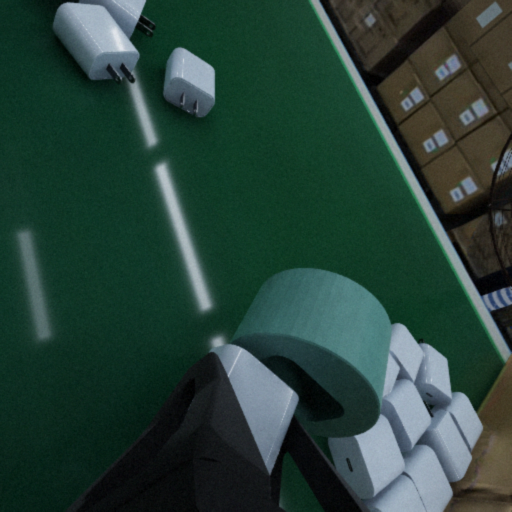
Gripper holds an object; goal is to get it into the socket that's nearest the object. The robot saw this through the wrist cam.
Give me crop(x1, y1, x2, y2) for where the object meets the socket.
crop(60, 200, 350, 490)
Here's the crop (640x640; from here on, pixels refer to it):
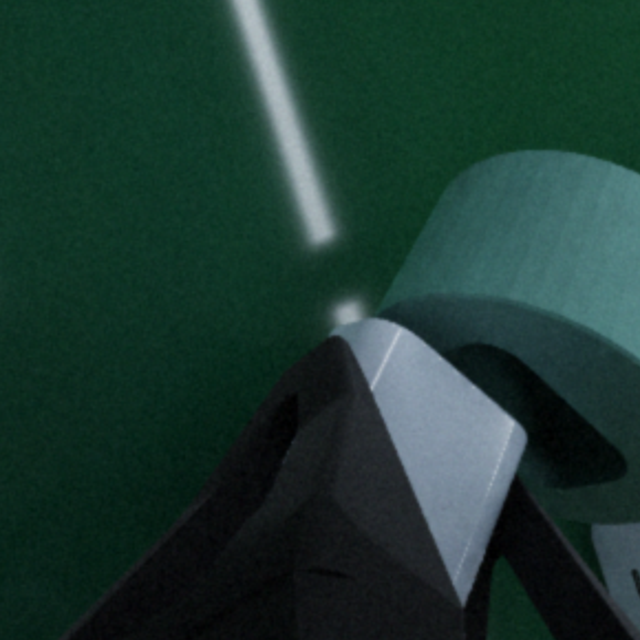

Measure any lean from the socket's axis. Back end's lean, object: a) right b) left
b

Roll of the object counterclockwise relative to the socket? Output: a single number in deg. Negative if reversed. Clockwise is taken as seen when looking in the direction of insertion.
-2.5

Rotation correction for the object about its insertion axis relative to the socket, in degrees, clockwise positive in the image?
-2.5

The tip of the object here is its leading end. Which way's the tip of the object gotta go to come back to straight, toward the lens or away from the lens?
Away

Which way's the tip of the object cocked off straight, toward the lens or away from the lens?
Toward

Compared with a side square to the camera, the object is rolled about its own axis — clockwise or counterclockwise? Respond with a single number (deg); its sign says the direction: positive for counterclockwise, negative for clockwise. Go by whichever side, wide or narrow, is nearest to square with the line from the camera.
-29.1

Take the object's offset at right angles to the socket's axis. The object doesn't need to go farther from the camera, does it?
Yes, it does.

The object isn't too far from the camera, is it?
No, it isn't.

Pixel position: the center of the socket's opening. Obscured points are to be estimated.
x=520, y=420

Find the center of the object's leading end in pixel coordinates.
x=429, y=383

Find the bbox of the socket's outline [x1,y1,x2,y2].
[418, 344, 626, 488]

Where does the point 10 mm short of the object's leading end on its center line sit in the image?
x=406, y=429

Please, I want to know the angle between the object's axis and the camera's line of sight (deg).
68.1

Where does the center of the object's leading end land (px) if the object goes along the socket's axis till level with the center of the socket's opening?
x=436, y=367

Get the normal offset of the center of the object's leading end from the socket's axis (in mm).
20.0
